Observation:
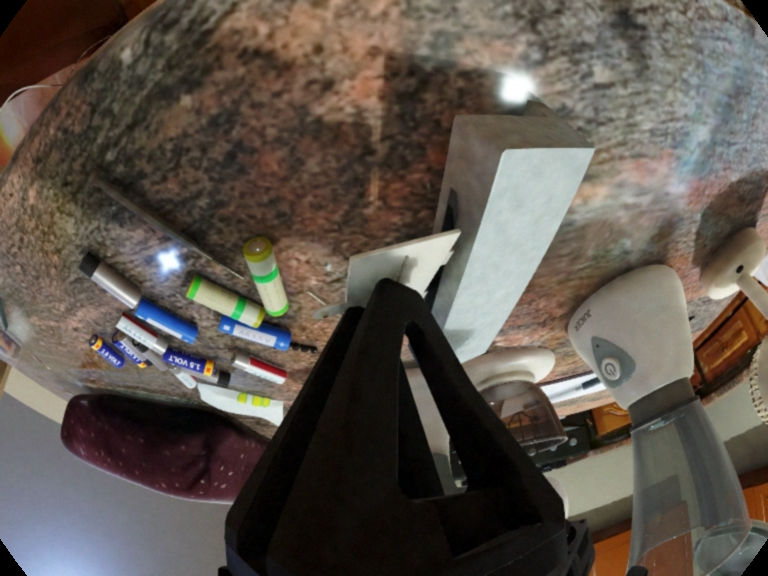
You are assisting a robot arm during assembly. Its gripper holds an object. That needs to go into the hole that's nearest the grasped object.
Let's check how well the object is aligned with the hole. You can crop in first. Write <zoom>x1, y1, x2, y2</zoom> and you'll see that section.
<zoom>280, 170, 510, 400</zoom>
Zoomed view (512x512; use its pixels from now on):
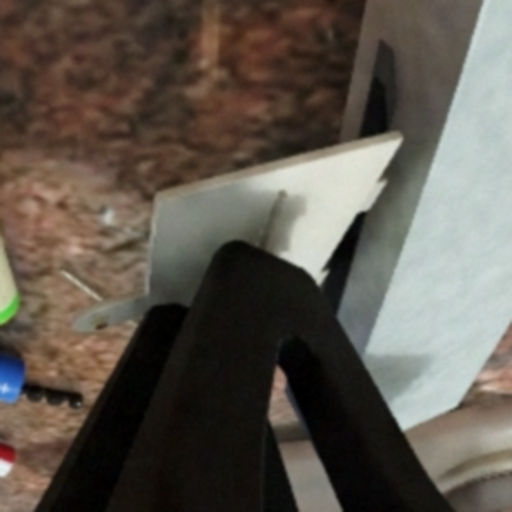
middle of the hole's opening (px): (347, 235)
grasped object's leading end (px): (347, 240)
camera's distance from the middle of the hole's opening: 11.3 cm
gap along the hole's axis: 1.5 mm
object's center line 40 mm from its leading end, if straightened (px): (98, 315)
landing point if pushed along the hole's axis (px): (355, 237)
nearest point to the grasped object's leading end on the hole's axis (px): (339, 238)

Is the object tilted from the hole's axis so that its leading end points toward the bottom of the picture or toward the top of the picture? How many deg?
0°

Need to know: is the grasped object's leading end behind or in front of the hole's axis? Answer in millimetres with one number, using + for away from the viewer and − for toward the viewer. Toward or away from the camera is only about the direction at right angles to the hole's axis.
-2.6

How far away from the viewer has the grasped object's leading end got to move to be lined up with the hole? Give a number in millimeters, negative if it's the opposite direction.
2.6

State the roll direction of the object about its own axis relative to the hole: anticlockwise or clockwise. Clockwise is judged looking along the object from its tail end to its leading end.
clockwise

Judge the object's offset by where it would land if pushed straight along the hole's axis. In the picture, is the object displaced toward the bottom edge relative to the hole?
Yes

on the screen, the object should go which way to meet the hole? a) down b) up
b
